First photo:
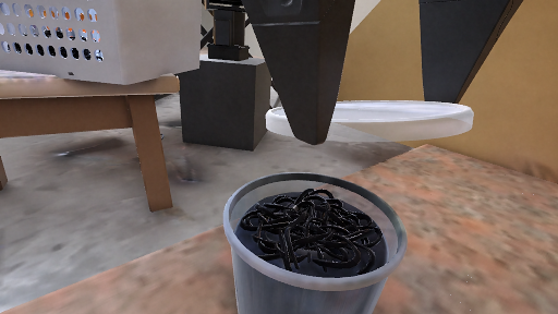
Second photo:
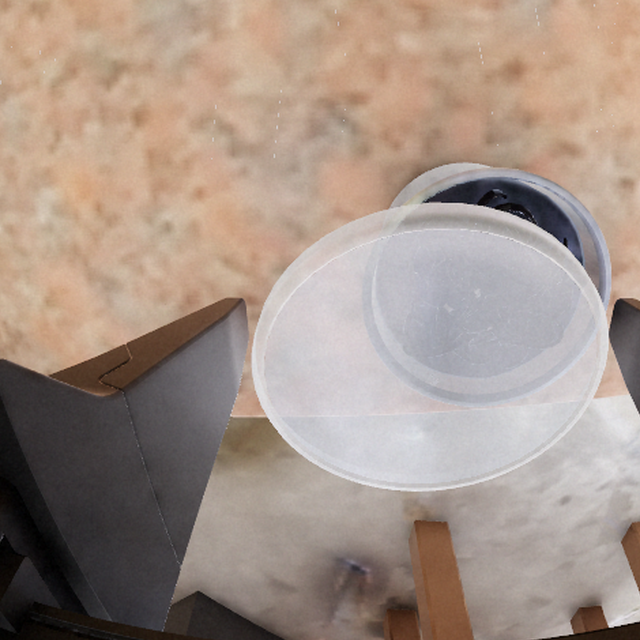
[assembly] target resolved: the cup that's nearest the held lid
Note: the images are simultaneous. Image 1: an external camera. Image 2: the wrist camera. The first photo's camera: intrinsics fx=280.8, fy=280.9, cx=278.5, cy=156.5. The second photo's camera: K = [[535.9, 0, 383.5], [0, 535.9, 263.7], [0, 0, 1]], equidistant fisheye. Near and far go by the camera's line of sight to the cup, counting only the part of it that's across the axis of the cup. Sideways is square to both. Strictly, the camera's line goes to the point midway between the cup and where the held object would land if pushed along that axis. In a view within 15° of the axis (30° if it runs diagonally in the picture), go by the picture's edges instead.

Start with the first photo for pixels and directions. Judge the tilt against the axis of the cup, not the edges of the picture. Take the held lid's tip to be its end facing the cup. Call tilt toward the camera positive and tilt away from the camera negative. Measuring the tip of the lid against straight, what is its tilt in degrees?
+7°

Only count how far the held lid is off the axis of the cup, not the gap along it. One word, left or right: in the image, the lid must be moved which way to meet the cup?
left

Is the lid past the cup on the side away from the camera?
Yes

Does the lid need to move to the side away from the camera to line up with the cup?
No
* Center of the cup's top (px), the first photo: (313, 211)
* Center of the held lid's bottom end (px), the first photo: (359, 122)
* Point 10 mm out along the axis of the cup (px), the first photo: (316, 192)
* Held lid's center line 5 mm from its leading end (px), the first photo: (359, 110)
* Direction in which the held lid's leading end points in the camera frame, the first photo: [0.04, 0.97, 0.26]
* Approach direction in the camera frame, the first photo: [-0.07, 0.91, 0.40]
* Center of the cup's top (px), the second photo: (492, 299)
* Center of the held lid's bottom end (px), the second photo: (432, 366)
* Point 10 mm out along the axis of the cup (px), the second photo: (500, 313)
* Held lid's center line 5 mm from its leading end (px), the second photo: (434, 380)
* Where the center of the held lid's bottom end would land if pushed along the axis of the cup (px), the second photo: (418, 302)
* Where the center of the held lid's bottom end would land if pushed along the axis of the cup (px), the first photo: (345, 196)
